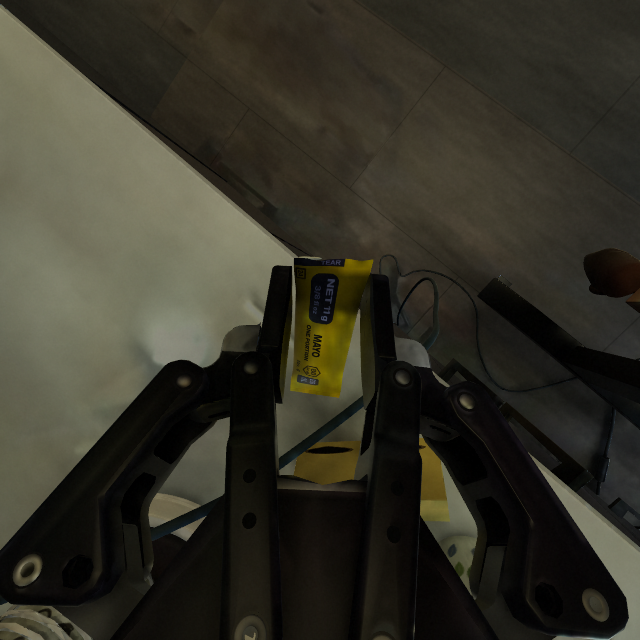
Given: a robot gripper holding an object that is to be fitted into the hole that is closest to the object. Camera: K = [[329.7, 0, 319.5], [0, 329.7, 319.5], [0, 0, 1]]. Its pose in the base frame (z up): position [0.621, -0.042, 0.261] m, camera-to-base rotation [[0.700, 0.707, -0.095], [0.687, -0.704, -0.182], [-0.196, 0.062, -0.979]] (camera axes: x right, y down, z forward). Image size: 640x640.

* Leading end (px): (314, 394)
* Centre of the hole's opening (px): (328, 450)
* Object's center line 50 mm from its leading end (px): (322, 341)
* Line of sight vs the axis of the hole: 36 degrees
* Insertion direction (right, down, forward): [0.28, 0.79, 0.55]
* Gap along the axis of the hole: 57.4 mm
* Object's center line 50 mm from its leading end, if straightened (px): (286, 328)
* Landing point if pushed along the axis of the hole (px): (338, 449)

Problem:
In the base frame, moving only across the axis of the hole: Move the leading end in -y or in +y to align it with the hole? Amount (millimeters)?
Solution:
-y, 5.6 mm

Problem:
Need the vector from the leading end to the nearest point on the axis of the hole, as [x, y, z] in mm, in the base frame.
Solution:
[-4.1, -5.6, -0.4]

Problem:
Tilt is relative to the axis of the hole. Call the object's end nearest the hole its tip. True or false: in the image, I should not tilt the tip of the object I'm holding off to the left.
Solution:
True

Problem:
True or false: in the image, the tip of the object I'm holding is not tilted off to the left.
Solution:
False

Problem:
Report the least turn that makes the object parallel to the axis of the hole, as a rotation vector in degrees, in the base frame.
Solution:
[3, -16, 18]

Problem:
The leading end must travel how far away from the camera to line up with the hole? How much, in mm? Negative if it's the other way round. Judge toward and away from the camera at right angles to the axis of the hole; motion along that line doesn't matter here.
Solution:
+3.1

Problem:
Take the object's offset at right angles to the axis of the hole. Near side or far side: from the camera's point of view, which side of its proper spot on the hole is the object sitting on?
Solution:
Near side

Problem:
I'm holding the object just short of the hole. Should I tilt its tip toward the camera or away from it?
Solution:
Toward the camera.

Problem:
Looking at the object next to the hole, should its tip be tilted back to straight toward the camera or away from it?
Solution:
Its tip should be tilted back toward the camera.
